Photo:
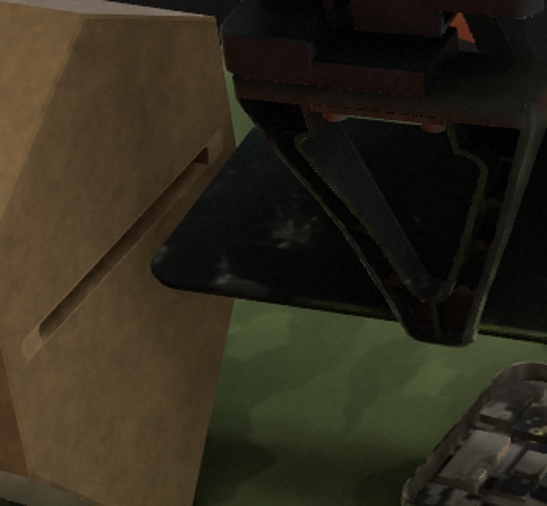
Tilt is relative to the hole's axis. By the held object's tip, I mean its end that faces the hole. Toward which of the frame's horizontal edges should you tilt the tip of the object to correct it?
Toward the top edge
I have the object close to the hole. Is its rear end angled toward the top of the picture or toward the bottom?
Top
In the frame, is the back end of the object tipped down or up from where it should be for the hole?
up
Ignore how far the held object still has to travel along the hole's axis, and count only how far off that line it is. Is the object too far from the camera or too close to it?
Too far from the camera, by 26.9 mm.
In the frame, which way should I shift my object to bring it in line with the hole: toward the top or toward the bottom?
bottom
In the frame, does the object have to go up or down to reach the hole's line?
It has to go down in the frame.
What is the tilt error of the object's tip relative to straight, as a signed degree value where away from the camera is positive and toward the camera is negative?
-4°
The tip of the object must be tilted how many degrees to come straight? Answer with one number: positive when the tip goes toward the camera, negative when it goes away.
-4°
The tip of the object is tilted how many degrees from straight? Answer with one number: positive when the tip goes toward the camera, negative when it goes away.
+4°
